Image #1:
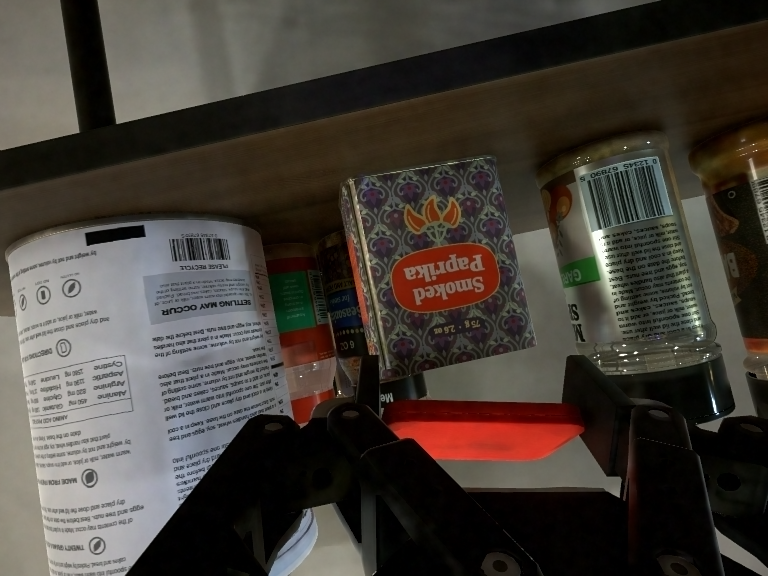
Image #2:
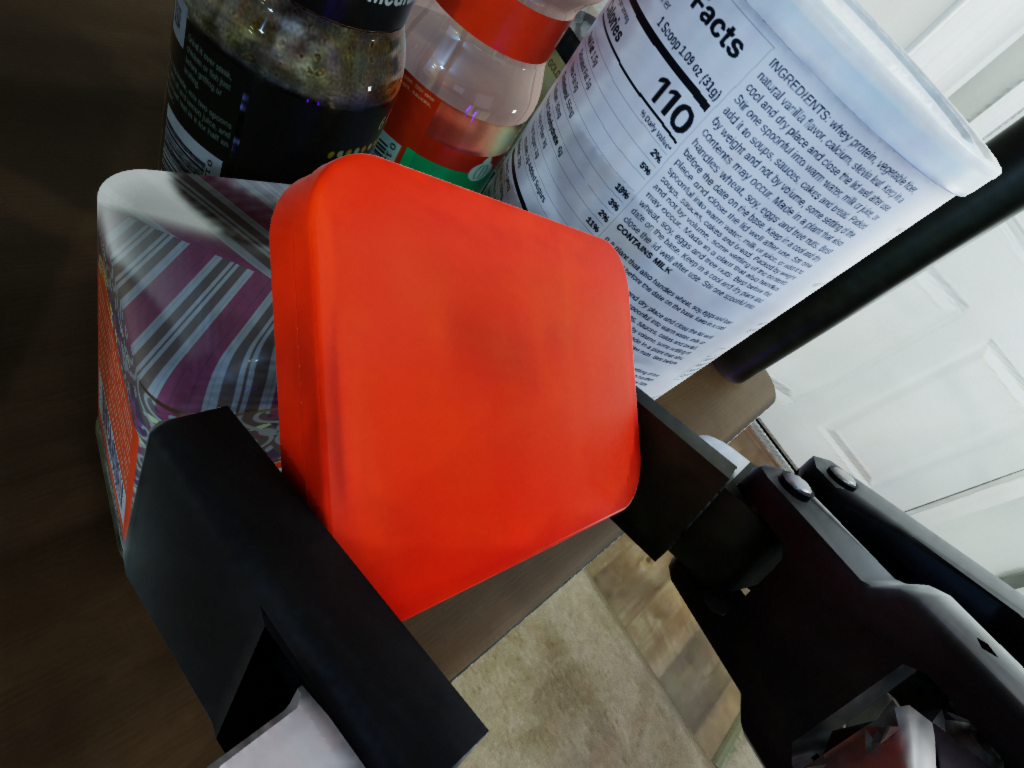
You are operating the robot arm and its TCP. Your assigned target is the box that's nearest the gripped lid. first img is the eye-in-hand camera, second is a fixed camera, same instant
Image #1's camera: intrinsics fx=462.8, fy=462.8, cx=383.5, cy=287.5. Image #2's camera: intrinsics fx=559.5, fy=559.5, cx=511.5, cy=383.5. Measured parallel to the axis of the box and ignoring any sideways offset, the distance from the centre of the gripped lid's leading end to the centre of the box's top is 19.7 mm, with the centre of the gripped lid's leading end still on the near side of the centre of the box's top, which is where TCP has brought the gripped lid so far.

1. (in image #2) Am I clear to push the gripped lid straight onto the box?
Not yet. Tilt the gripped lid's back end 30° to the left and 10° further from the camera, pivoting on its leading end. Twist it 3° anticlockwise, as seen from its back end. Move the gripped lid 27.1 mm to the left and 17.7 mm further from the camera. Then push it straight on.
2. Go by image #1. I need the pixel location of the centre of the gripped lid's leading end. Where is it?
[471, 423]
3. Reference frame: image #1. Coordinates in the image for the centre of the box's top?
[450, 359]
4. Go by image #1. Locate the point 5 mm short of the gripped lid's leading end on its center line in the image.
[473, 438]
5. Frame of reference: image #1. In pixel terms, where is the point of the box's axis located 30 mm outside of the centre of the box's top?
[465, 431]
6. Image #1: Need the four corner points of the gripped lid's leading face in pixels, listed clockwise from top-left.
[386, 397], [588, 403], [536, 443], [375, 439]
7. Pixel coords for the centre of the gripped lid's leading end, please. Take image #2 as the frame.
[491, 382]
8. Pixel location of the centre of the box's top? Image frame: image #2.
[337, 282]
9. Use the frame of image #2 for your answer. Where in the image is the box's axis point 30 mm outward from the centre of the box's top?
[404, 143]
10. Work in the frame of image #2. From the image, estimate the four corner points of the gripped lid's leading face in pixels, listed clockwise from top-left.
[259, 152], [592, 254], [608, 498], [291, 637]
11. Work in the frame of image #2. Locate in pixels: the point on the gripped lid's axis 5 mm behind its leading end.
[521, 380]
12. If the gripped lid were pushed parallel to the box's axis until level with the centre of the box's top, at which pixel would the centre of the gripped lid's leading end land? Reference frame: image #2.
[431, 443]
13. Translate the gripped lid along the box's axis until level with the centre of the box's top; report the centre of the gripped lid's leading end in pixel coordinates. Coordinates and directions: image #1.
[459, 366]
